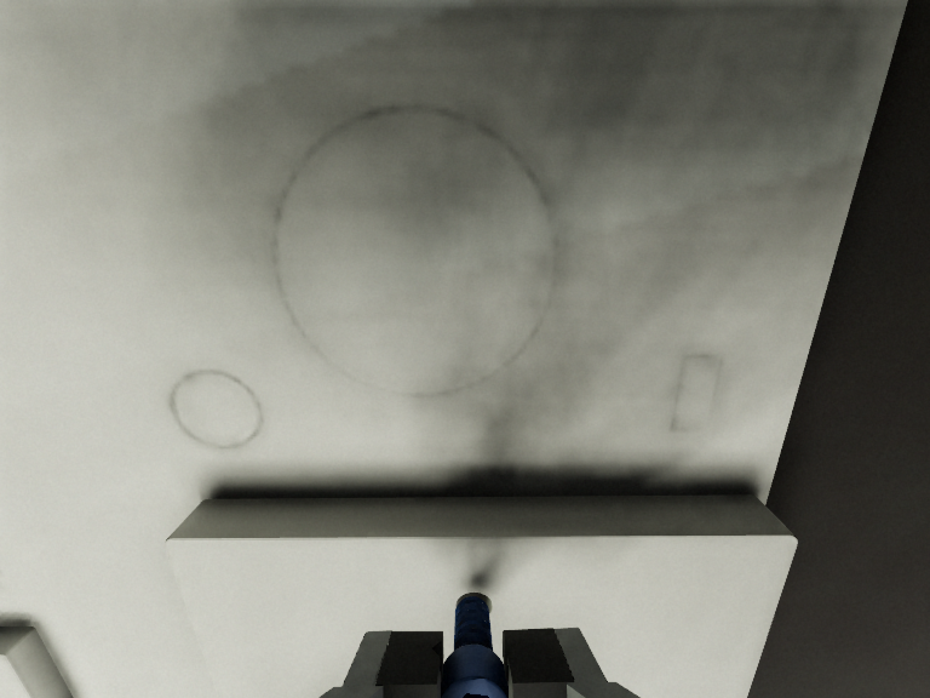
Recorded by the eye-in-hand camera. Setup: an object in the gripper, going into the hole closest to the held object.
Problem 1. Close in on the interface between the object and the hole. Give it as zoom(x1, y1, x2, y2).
zoom(370, 468, 600, 698)
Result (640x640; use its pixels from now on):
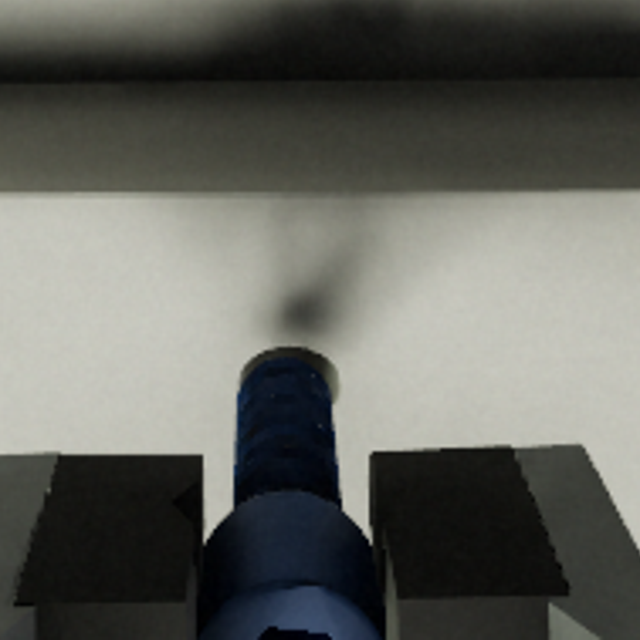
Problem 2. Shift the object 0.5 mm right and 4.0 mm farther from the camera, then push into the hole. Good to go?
Not yet. Swing the object's rear end 23° farther from the camera, pivoting on its leading end. Then make that move, and push it straight in.
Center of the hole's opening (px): [290, 386]
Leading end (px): [283, 402]
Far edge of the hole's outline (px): [290, 422]
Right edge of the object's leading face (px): [332, 402]
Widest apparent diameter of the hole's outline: 100 px
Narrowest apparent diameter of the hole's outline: 72 px
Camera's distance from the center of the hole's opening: 11.9 cm
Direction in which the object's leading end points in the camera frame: [0.01, 0.06, 1.00]
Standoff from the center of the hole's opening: 4.5 mm
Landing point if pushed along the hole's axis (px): [283, 353]
